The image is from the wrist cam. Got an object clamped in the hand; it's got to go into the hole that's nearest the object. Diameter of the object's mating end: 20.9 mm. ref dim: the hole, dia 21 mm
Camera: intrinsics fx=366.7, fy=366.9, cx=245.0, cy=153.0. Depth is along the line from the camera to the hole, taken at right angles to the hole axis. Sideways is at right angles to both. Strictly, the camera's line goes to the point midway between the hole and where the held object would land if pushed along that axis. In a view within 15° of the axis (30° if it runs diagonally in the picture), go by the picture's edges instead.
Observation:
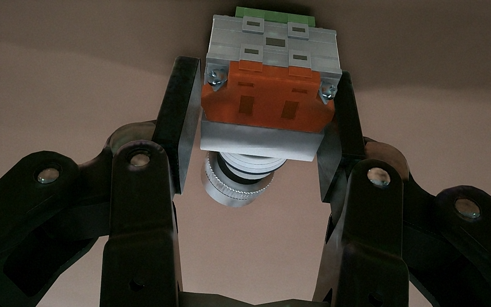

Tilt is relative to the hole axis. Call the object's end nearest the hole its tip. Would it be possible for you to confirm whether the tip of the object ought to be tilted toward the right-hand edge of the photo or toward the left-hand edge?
It ought to be tilted toward the left-hand edge.
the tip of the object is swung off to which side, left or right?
right
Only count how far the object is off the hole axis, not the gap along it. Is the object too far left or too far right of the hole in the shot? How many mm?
Right, 2 mm
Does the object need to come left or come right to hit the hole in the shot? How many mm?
Left, 2 mm
